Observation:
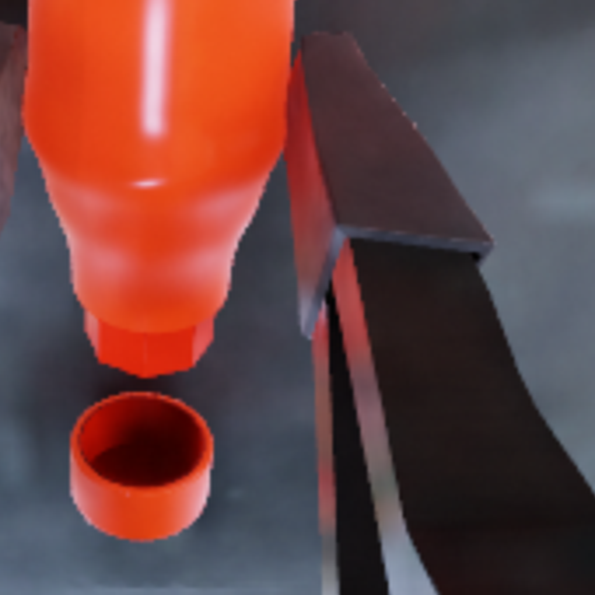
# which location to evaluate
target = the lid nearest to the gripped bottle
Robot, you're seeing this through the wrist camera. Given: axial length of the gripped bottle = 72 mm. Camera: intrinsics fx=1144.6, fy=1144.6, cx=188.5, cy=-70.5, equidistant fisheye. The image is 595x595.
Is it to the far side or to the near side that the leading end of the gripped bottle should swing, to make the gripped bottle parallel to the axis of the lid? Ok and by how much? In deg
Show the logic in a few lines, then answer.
If it were straight, the gripped bottle would be seen about 47° from end-on
It's seen about 47° from end-on
Its back end leans 47 - 47 = 0°
Answer: 0°

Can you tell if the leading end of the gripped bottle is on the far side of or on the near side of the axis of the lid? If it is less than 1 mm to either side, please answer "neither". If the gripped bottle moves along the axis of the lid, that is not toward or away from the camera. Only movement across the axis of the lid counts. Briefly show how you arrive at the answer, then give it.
Leading end at (149, 334), lid at (141, 440)
Gap along the axis ≈ 26.1 mm
Pushed straight in, it lands at (142, 465)
Its miss has a component of 25.5 px to the near side
Scale that way ≈ 5.18 px/mm
Offset = 25.5 / 5.18 = 4.9 mm
Answer: Near side
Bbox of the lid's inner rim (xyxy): [81, 397, 201, 485]
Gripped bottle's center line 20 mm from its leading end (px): (153, 209)
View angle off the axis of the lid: 41°
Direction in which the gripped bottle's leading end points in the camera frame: [-0.05, 0.92, 0.39]
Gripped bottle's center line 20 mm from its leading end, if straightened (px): (154, 209)
